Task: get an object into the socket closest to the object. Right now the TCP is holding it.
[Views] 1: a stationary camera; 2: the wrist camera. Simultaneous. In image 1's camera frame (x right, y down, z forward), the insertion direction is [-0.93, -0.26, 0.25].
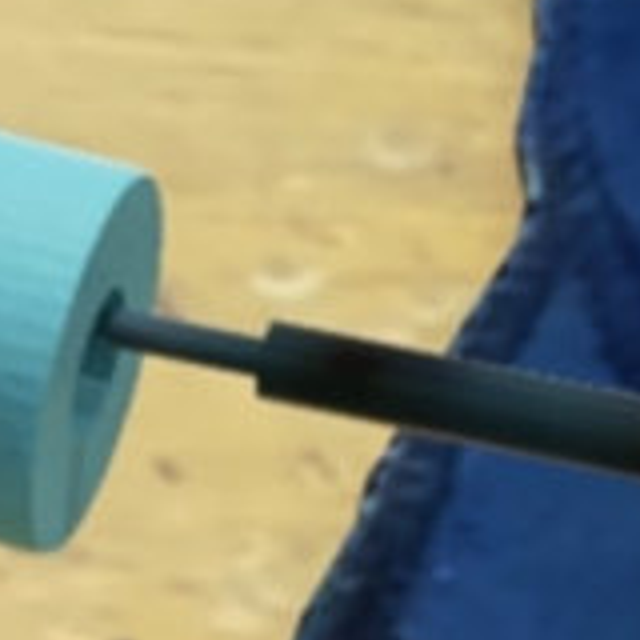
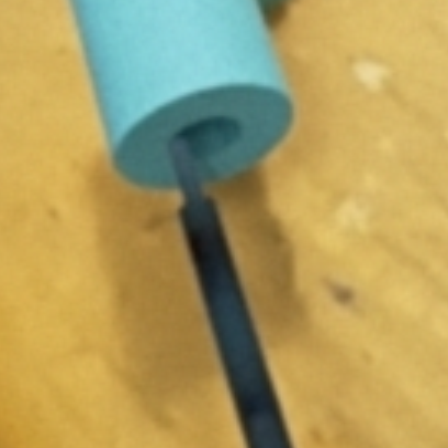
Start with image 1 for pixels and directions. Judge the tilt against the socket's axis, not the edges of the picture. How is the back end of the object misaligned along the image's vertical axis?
Tilted up
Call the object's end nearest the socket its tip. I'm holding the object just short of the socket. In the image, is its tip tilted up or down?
Down
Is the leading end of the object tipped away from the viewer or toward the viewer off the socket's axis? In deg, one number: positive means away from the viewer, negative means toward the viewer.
0
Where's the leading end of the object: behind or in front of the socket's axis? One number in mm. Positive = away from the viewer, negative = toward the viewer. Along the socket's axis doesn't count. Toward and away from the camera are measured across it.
-4.9
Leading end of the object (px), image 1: (115, 328)
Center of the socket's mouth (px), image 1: (98, 364)
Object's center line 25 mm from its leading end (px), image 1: (531, 411)
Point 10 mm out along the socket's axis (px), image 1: (259, 407)
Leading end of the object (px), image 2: (176, 142)
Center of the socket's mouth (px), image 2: (205, 138)
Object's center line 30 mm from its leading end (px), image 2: (251, 374)
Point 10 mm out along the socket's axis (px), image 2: (228, 211)
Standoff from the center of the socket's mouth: 1.5 mm
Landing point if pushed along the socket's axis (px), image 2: (173, 131)
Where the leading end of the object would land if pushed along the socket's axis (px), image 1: (90, 321)
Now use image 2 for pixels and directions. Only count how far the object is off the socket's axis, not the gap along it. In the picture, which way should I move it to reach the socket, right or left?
right
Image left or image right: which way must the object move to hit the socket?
Image right
